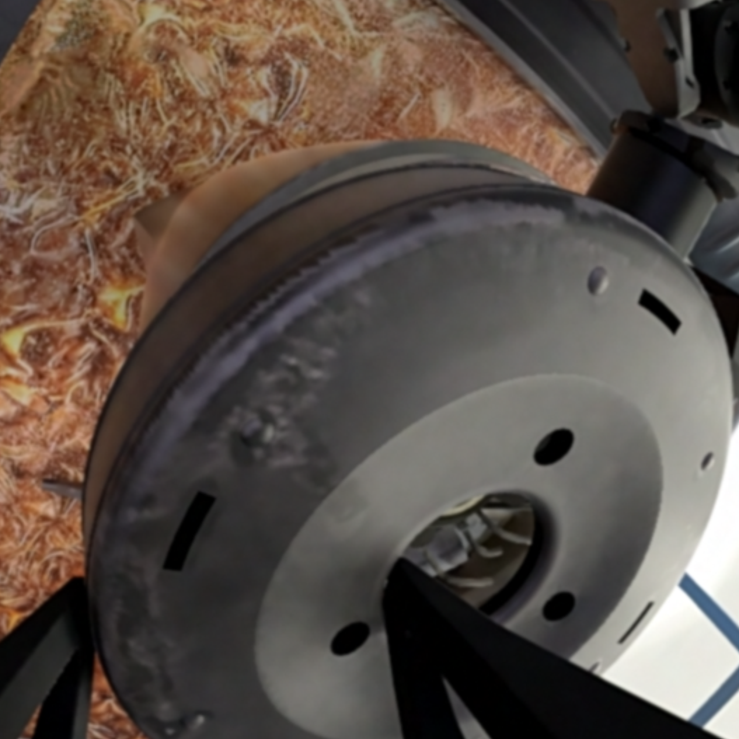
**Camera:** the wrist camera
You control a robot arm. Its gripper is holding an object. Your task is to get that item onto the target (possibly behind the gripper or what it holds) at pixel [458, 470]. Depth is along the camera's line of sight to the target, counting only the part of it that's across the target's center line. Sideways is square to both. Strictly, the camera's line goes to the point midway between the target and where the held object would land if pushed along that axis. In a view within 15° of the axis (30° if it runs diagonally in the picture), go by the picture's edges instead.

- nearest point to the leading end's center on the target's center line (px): (472, 486)
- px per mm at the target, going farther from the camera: 2.9
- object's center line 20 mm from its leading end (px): (465, 567)
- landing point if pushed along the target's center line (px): (412, 497)
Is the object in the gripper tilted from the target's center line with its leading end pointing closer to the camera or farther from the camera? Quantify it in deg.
1.2° farther
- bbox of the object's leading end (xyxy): [80, 162, 662, 720]
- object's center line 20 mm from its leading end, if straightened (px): (465, 569)
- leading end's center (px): (425, 514)
